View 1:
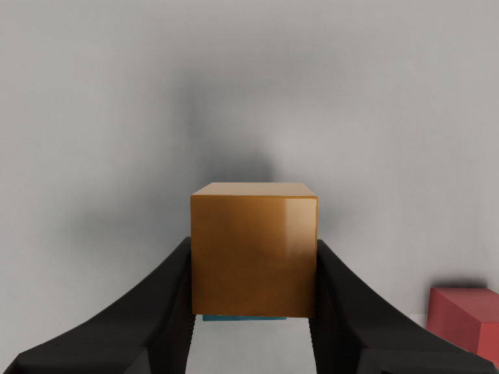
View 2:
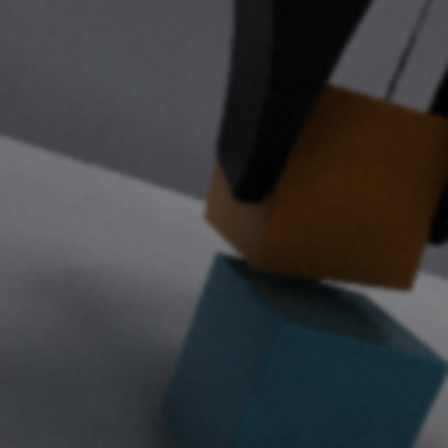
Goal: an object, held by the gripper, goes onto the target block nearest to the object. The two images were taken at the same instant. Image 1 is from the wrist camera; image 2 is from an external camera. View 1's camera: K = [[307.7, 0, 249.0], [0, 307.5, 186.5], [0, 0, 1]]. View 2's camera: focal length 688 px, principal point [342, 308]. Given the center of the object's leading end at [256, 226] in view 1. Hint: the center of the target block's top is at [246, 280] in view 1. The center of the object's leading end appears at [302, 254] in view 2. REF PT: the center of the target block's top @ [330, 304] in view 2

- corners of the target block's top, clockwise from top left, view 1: [202, 238], [291, 238], [287, 321], [201, 322]
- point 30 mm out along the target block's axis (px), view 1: [251, 314]
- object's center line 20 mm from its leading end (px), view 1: [254, 239]
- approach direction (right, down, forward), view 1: [-0.08, -0.11, 0.99]
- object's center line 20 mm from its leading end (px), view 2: [324, 175]
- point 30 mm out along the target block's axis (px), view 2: [385, 169]
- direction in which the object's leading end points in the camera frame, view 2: [-0.27, 0.92, 0.28]
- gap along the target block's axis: 3.6 mm
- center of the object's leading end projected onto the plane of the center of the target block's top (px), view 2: [297, 268]
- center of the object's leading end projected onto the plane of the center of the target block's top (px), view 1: [255, 225]

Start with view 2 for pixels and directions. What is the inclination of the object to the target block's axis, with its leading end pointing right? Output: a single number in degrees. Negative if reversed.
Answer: +6

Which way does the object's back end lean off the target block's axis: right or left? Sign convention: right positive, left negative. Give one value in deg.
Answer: -6

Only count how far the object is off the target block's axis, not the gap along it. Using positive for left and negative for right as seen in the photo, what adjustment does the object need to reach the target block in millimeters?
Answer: -9.9 mm

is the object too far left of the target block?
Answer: yes

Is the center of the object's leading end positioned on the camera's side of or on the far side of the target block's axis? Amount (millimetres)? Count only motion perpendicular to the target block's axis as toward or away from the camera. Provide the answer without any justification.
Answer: 25.0 mm to the far side

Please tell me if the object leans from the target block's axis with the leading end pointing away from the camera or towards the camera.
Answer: away

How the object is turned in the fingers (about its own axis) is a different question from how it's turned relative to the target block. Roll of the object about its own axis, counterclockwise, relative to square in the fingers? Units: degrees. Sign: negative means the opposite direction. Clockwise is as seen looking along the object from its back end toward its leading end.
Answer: +1

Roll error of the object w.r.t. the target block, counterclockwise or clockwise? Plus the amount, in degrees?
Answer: 1 deg counterclockwise
